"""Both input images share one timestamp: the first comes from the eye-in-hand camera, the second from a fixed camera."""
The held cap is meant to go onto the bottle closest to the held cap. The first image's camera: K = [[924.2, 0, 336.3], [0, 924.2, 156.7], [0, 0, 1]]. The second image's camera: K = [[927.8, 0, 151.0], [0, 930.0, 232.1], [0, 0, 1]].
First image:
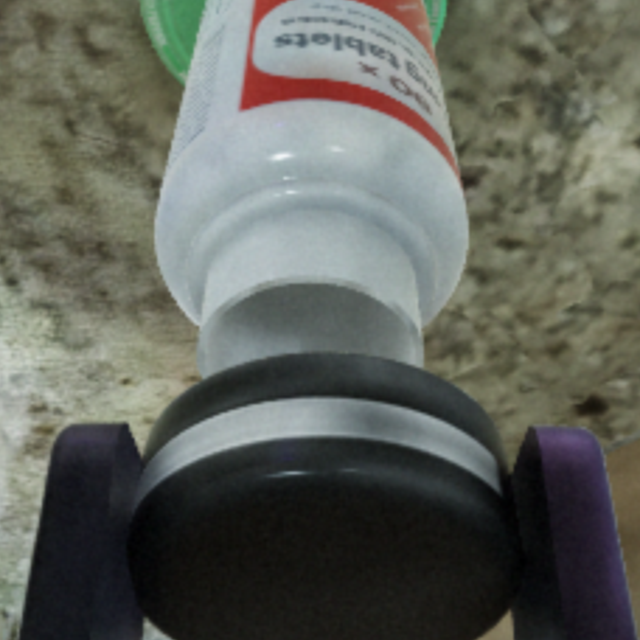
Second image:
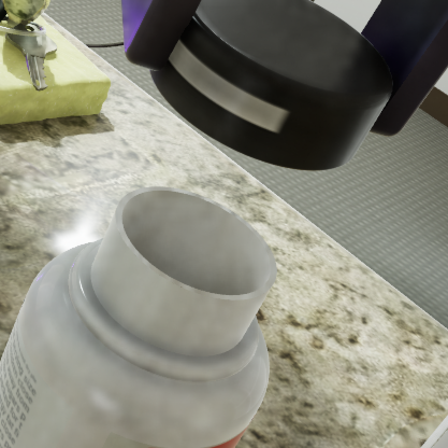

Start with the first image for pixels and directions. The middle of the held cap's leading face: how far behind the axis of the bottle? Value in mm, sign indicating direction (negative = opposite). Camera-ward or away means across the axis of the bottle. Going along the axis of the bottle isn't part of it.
-9.9
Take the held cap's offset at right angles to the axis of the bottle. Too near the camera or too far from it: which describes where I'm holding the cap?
Too near the camera.
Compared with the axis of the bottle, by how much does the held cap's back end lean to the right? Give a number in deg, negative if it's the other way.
-1
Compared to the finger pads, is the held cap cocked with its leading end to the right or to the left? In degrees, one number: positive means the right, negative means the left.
0
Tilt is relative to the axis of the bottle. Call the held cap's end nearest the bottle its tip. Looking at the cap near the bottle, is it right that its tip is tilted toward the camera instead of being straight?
Yes
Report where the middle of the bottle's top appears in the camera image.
(310, 360)
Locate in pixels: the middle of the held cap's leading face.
(325, 467)
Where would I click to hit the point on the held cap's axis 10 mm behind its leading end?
(324, 552)
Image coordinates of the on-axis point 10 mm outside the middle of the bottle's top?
(309, 418)
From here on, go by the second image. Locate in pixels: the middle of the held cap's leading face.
(253, 101)
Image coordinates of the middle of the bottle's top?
(197, 239)
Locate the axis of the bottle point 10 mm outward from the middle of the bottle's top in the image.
(219, 196)
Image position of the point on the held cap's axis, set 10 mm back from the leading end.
(277, 52)
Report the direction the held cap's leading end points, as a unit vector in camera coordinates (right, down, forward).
[-0.35, 0.74, 0.57]
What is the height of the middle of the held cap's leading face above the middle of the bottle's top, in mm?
24.7 mm
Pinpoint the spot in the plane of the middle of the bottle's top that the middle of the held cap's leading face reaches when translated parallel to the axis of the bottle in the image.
(199, 210)
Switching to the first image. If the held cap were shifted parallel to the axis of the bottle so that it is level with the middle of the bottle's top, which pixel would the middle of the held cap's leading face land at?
(324, 309)
